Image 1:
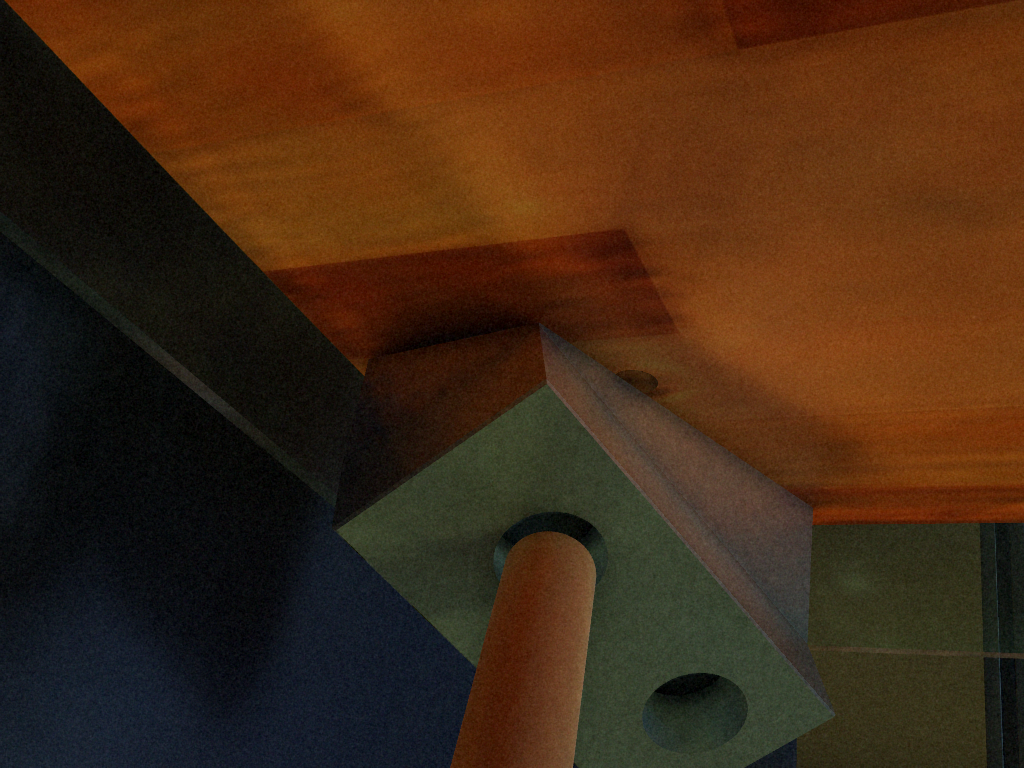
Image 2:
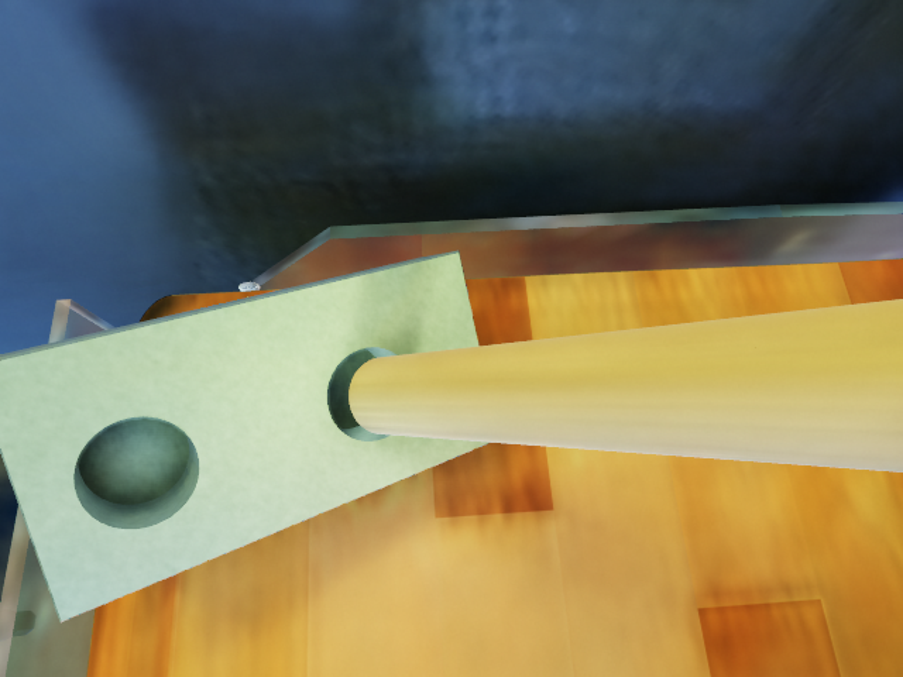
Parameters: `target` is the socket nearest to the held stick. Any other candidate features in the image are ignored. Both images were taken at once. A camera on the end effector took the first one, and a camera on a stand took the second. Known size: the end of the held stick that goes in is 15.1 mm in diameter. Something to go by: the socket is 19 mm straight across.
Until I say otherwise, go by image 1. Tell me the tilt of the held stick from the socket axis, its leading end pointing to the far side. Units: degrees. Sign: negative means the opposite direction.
7

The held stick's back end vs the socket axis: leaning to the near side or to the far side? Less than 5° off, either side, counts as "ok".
Near side

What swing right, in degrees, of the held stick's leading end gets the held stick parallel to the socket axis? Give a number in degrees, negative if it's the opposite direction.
-8

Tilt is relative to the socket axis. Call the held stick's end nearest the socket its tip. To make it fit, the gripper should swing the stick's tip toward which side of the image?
Left
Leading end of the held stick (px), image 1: (550, 571)
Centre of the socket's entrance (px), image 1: (550, 559)
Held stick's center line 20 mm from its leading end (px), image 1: (538, 639)
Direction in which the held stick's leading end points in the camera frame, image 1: [0.12, -0.36, 0.93]
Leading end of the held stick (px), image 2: (381, 395)
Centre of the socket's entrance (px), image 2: (372, 394)
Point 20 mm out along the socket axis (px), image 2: (416, 407)
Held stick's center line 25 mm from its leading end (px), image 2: (462, 395)
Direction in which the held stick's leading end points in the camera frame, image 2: [-0.62, 0.07, 0.78]
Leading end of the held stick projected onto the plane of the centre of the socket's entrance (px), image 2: (374, 393)
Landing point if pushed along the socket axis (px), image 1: (548, 558)
